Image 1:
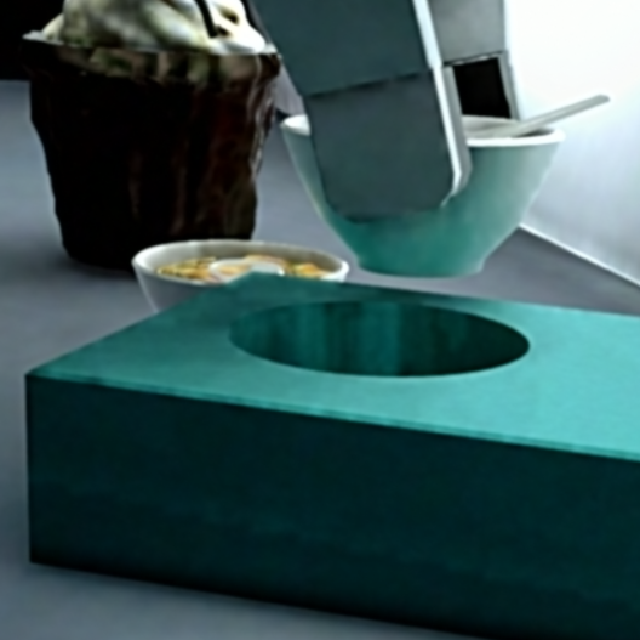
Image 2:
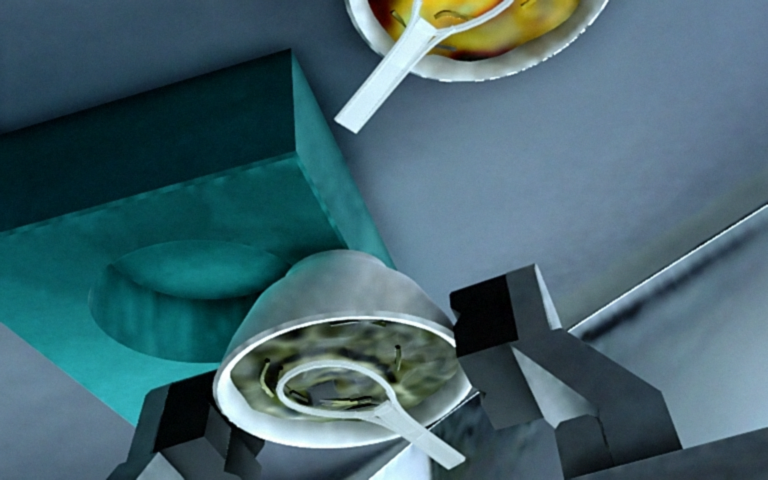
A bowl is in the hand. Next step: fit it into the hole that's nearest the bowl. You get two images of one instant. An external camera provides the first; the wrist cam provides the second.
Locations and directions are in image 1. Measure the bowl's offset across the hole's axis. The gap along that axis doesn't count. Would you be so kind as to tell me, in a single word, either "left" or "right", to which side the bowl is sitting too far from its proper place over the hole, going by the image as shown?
right
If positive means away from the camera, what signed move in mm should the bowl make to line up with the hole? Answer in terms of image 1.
-27.5 mm
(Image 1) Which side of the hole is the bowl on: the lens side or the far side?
the far side
